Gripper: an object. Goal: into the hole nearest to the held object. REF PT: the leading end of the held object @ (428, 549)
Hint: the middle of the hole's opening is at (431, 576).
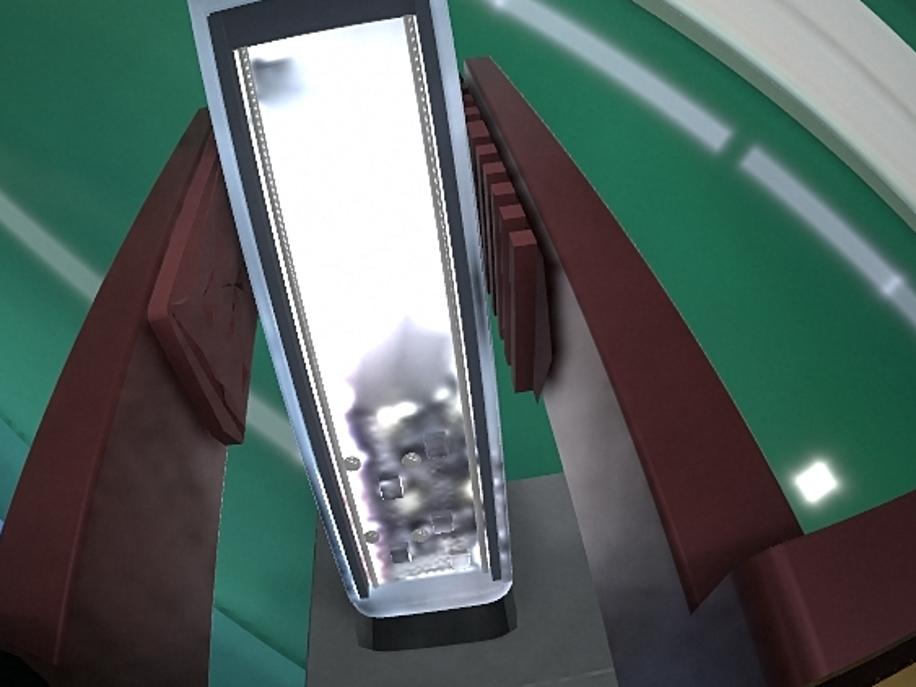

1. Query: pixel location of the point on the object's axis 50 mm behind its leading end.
(384, 324)
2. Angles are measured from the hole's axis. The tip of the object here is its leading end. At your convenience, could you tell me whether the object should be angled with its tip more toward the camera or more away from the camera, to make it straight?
Away
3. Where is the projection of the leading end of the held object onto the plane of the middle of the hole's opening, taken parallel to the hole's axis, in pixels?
(430, 563)
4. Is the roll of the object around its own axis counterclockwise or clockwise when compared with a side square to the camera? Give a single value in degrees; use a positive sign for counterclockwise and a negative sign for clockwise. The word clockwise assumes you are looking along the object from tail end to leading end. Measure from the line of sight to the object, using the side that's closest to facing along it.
-4
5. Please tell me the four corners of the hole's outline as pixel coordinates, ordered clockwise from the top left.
(356, 523), (494, 506), (521, 635), (355, 654)
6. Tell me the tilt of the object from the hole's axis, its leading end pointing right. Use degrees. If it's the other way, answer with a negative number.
2
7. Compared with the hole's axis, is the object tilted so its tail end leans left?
yes
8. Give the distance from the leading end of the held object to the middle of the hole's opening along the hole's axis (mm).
4.7 mm
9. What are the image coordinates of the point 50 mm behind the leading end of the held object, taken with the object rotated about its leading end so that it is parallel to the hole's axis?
(396, 339)
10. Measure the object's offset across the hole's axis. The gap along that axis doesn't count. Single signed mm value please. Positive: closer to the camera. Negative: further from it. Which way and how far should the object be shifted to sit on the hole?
3.3
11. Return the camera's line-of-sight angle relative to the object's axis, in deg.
44 degrees
